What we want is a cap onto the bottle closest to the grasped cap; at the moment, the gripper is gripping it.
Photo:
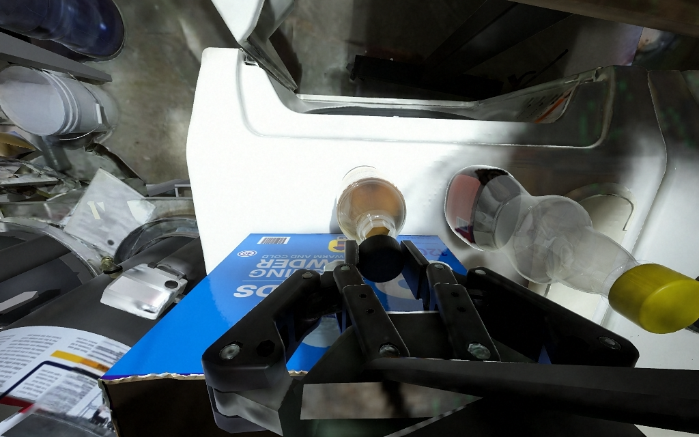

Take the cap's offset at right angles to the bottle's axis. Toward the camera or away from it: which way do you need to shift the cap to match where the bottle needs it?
Toward

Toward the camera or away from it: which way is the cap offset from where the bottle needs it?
Away

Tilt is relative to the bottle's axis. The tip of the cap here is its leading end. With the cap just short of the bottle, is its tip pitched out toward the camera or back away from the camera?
Out toward the camera

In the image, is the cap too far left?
Yes

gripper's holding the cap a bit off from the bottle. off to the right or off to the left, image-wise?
to the left
